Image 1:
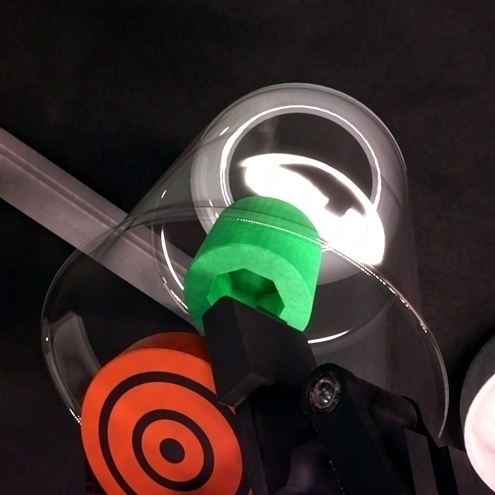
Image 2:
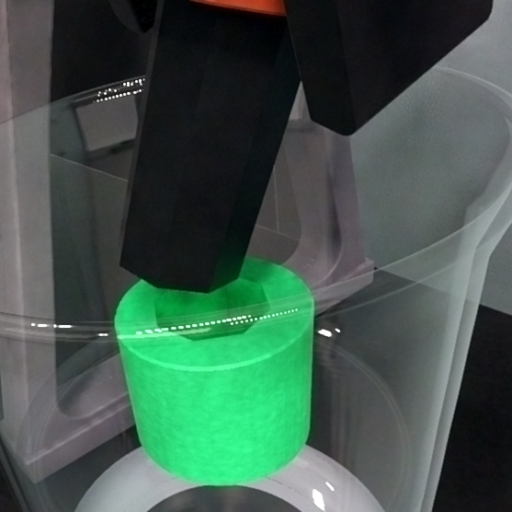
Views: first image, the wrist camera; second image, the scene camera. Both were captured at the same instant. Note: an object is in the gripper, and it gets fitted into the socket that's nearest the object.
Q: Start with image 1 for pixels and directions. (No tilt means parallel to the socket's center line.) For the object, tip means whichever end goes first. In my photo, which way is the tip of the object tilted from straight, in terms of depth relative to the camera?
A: Away from the camera
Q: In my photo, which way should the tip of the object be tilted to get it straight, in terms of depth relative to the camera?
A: Toward the camera
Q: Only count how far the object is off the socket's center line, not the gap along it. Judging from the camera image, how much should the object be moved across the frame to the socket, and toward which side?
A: 6.4 mm toward the left
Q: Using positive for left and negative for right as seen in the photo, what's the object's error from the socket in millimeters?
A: -6.4 mm
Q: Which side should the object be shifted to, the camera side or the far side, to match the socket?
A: The camera side, 1.7 mm.
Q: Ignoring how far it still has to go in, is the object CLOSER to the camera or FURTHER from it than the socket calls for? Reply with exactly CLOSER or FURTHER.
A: FURTHER
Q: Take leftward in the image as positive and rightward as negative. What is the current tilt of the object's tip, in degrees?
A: -11°
